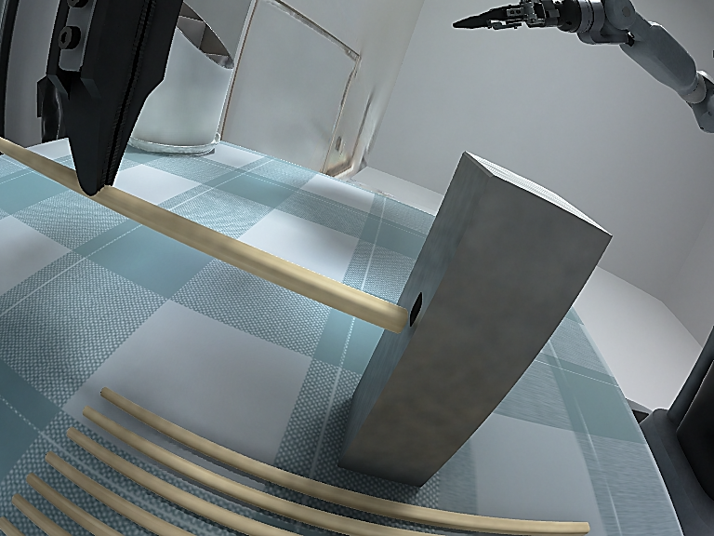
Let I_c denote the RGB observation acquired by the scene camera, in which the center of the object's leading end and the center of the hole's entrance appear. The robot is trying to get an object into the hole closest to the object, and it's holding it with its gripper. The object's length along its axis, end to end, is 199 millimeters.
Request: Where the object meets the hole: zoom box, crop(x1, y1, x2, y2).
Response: crop(300, 240, 470, 410)
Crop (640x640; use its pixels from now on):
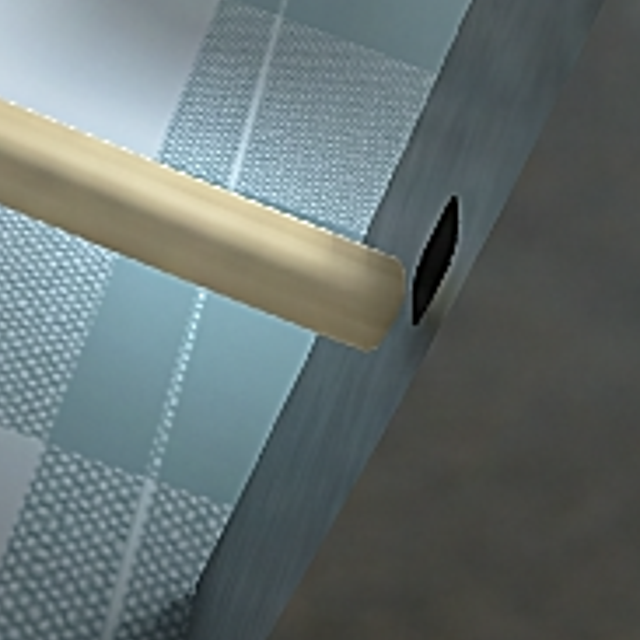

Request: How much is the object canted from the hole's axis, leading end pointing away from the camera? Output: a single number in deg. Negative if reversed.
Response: 2.8

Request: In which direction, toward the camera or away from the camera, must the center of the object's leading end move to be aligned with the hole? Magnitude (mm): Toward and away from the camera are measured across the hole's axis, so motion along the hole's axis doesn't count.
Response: 0 mm

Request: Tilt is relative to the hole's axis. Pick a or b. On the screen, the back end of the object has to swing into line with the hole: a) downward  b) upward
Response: a

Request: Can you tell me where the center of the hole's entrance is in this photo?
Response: [434, 260]

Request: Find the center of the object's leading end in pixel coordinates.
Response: [389, 308]

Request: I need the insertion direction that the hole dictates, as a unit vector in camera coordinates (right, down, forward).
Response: [0.94, 0.34, 0.02]

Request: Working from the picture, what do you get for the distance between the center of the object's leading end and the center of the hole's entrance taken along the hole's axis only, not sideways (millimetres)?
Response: 2 mm

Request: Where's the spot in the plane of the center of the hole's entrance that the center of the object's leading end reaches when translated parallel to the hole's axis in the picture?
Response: [415, 316]

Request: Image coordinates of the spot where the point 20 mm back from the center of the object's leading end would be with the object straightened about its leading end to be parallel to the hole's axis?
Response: [107, 208]
